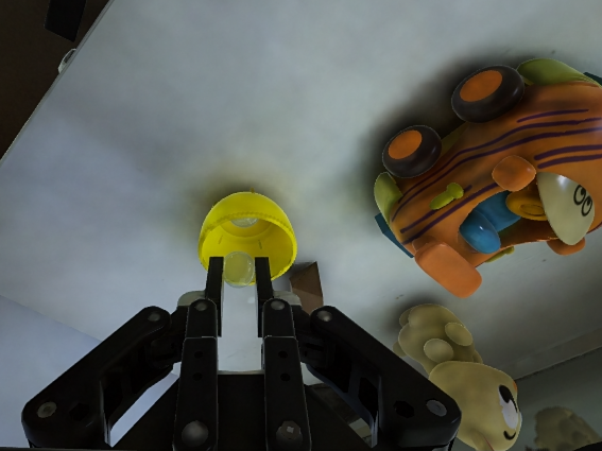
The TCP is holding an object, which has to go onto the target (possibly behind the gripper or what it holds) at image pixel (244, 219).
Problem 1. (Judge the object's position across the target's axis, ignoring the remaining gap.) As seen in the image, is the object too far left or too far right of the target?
Too far left
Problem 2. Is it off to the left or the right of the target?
left
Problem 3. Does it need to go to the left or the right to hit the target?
right
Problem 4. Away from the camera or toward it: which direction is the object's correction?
Away from the camera.
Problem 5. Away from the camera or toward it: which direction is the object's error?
Toward the camera.
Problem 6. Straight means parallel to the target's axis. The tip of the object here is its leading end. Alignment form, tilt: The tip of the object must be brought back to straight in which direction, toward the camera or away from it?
The tip must be brought back 26° toward the camera.
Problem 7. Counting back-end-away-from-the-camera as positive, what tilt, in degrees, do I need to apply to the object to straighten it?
26 degrees
